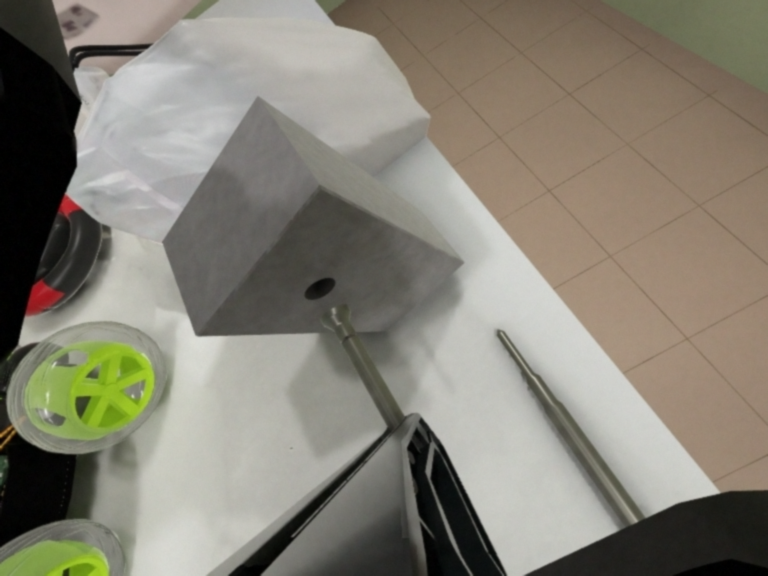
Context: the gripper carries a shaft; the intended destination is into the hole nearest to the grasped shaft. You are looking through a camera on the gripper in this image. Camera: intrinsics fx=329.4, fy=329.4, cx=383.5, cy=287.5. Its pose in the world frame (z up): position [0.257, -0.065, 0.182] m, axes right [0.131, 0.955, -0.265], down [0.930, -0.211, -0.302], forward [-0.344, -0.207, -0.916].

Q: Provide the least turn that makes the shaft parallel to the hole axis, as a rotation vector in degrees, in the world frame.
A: [3, -6, 2]
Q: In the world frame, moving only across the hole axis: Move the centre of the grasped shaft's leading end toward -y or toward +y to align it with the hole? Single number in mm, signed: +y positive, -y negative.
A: 0.0
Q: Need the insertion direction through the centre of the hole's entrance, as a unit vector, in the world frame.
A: [-0.91, -0.42, 0.00]
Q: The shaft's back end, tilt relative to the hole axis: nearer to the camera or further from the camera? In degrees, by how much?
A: further, 7 degrees
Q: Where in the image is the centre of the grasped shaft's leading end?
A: (333, 311)
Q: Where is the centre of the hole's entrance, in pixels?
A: (320, 289)
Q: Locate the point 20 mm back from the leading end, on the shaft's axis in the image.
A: (363, 364)
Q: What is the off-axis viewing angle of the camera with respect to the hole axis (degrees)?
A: 61 degrees
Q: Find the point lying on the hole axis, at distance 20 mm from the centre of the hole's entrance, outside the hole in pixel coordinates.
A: (348, 337)
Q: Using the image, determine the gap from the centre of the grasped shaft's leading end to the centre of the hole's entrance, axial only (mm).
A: 9.7 mm
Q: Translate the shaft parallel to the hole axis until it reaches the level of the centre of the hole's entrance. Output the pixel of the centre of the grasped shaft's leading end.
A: (320, 289)
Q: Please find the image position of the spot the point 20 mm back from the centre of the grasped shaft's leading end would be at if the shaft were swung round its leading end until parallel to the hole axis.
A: (363, 363)
